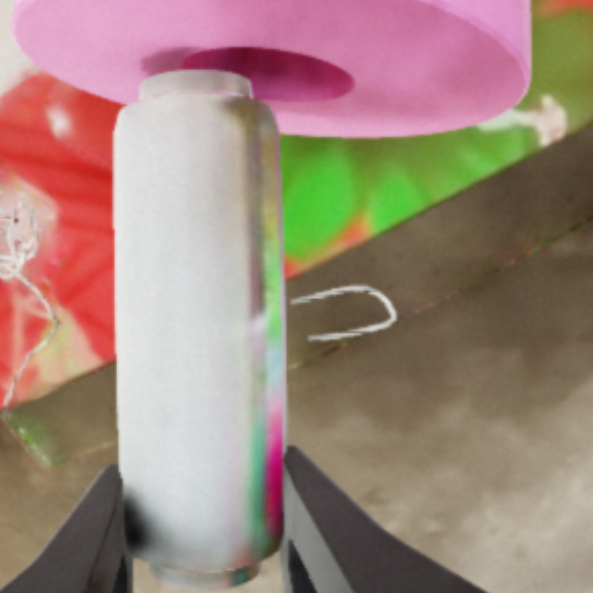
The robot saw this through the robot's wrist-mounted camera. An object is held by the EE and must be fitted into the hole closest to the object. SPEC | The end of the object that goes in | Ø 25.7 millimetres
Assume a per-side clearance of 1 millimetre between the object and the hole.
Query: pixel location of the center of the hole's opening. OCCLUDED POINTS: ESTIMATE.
(267, 77)

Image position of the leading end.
(195, 86)

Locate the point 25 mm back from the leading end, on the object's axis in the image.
(199, 244)

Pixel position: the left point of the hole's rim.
(180, 66)

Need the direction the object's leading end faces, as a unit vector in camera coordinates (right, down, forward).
[-0.02, -1.00, 0.10]

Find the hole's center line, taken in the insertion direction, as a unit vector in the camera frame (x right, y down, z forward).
[0.13, -0.99, 0.08]

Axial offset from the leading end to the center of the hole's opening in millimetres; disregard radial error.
2.8 mm

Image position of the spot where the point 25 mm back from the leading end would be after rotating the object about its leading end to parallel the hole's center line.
(175, 243)

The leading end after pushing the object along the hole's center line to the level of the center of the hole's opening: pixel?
(197, 69)

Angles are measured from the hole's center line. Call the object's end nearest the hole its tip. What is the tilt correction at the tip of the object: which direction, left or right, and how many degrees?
Right, 8°

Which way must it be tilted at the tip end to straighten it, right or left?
right

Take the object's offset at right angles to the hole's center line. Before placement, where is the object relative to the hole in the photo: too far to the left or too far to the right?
It's too far to the left.

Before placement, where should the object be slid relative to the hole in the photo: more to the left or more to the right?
It should be slid more to the right.

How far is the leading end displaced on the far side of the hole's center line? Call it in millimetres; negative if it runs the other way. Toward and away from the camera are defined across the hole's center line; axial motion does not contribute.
+0.6

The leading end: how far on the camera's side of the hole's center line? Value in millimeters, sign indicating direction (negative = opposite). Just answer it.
-0.6

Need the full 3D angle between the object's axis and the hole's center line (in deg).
8
